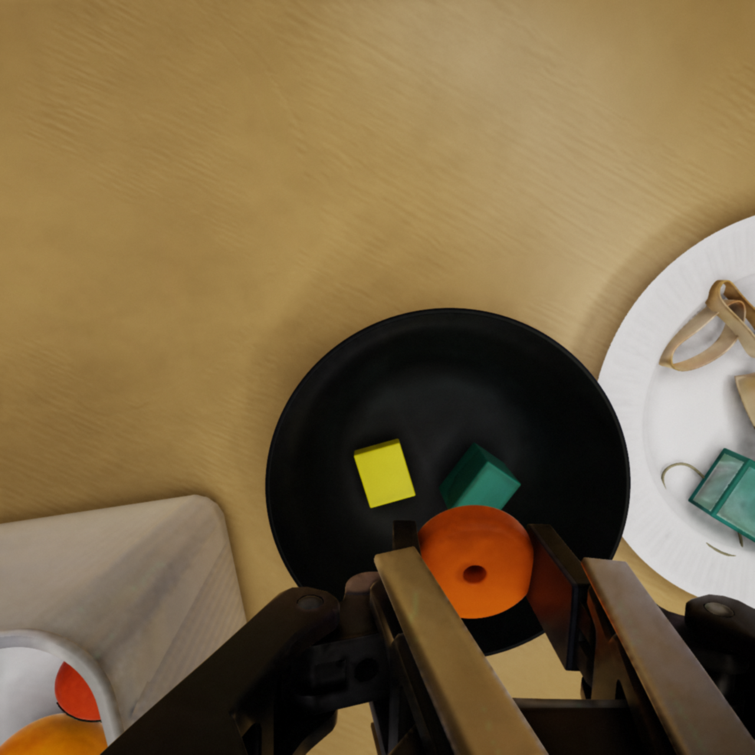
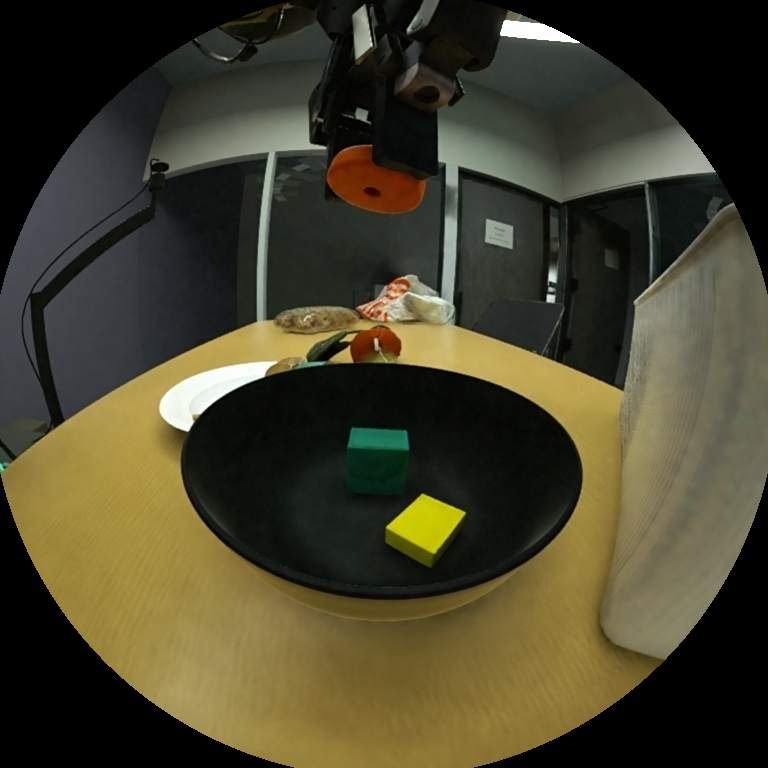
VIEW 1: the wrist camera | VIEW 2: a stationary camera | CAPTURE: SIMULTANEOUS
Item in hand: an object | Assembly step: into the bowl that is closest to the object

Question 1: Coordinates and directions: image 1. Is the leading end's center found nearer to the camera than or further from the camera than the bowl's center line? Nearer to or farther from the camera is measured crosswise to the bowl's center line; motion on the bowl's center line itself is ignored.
nearer
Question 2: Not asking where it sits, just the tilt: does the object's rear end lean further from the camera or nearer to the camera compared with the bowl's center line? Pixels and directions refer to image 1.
further
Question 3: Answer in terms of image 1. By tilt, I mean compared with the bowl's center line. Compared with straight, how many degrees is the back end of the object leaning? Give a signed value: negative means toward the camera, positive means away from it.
+15.6°
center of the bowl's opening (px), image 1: [446, 492]
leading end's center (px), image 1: [469, 551]
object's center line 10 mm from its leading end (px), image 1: [474, 575]
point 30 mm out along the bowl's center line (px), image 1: [454, 516]
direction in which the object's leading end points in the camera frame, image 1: [0.01, -0.40, 0.92]
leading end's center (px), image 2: [372, 192]
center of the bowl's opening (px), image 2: [384, 409]
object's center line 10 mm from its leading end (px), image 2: [379, 172]
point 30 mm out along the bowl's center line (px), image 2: [387, 342]
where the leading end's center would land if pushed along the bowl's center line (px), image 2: [364, 417]
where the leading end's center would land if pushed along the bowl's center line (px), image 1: [441, 466]
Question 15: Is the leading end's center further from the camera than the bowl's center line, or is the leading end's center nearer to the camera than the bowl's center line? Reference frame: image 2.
nearer
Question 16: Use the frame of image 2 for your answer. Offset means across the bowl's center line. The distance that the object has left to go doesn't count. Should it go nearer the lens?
No
